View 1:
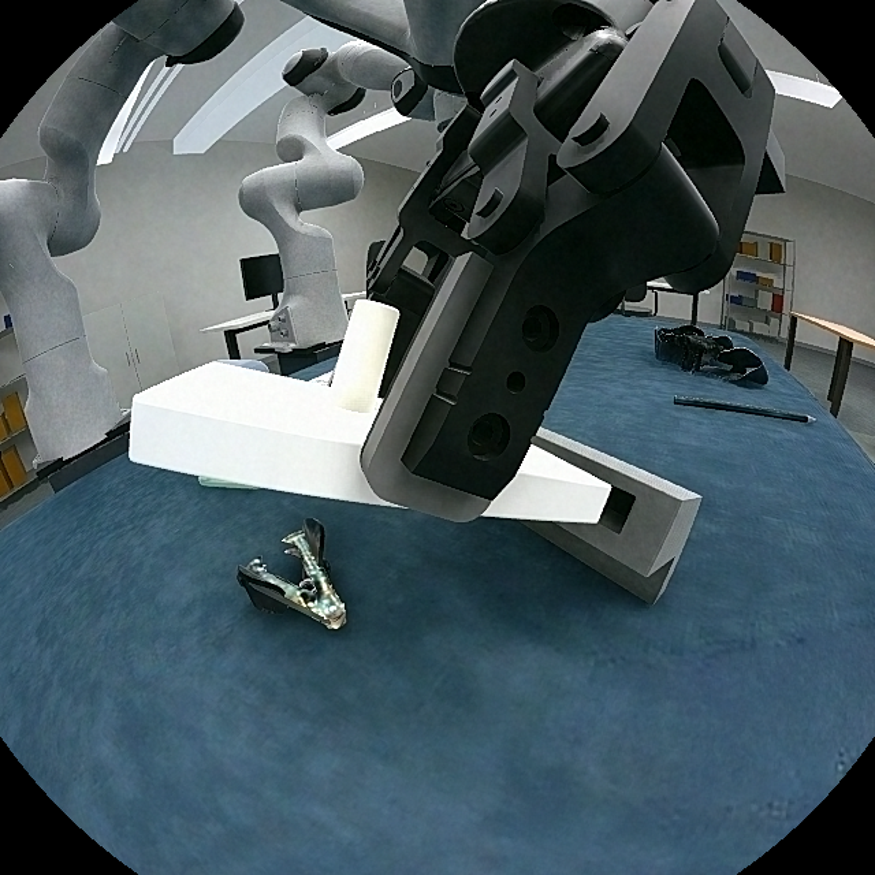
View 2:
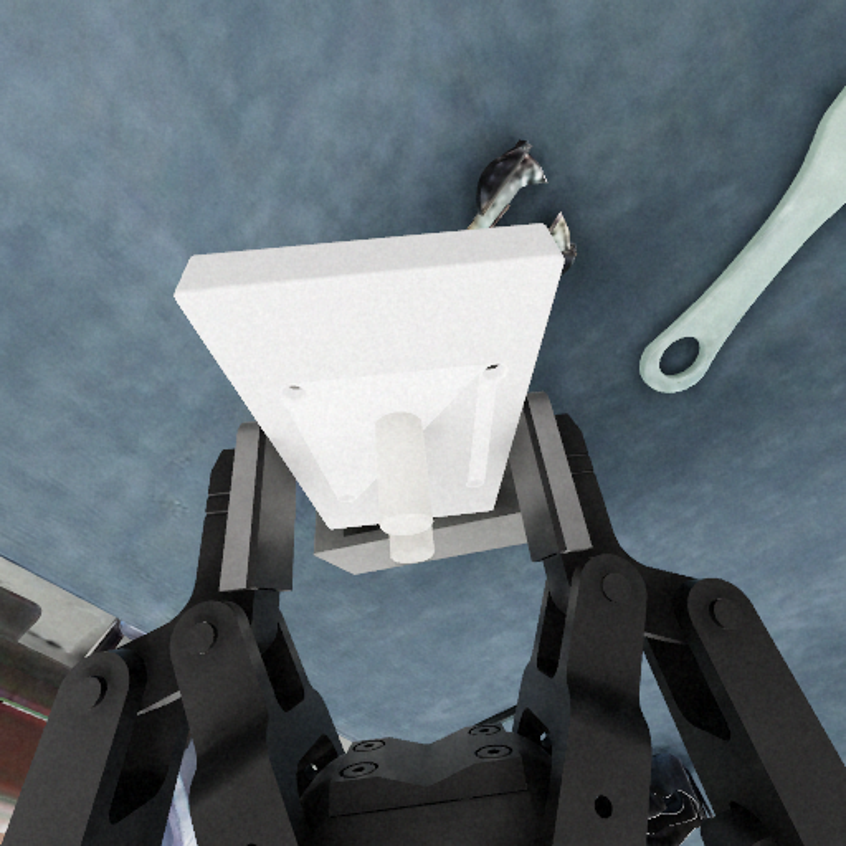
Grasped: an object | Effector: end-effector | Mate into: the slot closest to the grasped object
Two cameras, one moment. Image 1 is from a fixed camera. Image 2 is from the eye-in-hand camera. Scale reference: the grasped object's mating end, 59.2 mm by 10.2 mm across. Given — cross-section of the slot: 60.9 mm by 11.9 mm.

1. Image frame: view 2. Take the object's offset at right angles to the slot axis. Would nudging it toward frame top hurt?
No

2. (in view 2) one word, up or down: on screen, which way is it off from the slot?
down

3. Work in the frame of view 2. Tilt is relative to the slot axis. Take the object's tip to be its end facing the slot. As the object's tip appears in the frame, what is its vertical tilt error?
Tip tilted down

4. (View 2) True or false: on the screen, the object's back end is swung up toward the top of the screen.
True

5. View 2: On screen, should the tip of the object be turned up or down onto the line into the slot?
up

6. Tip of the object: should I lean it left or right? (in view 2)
Right.

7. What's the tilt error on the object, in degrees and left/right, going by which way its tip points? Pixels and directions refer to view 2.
14.2° left
